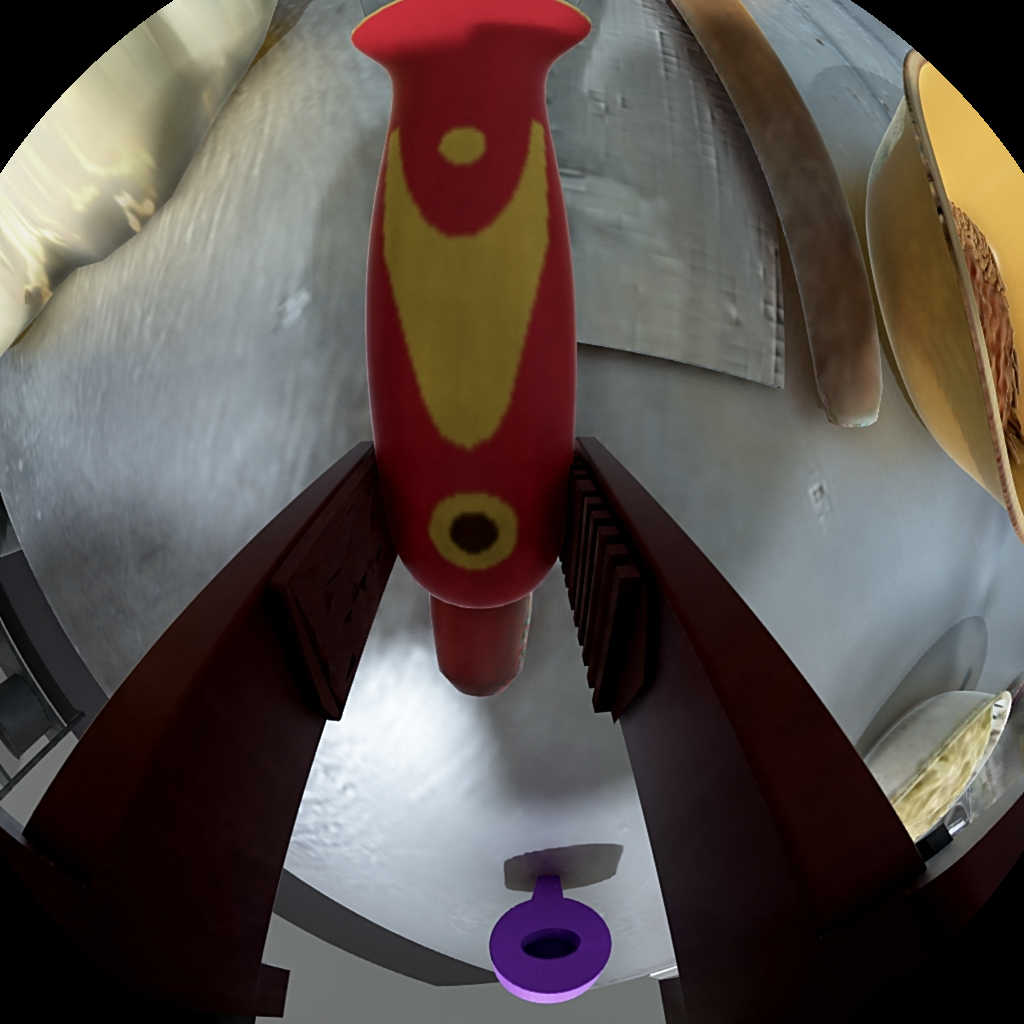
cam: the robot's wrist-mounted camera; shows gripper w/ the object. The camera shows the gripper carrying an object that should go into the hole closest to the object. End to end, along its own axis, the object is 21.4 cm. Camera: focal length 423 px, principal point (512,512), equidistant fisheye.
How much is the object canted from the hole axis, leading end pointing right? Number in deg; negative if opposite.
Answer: -1

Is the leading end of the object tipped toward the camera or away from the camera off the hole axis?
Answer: Away

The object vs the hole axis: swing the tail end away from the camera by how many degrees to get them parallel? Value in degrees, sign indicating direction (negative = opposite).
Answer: 10

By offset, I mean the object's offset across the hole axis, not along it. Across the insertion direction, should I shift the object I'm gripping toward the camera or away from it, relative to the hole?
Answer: I should shift it away from the camera.

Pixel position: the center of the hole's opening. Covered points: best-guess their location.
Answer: (550,943)

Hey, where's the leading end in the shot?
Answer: (481,601)

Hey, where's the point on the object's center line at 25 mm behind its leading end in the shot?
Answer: (474,474)

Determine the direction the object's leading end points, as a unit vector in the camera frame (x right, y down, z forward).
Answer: [0.01, 0.92, 0.40]

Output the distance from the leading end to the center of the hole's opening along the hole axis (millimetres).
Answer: 220.3

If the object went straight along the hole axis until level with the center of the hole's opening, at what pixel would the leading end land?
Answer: (511,959)

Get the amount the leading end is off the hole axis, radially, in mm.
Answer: 22.9

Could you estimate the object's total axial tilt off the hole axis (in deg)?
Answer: 10
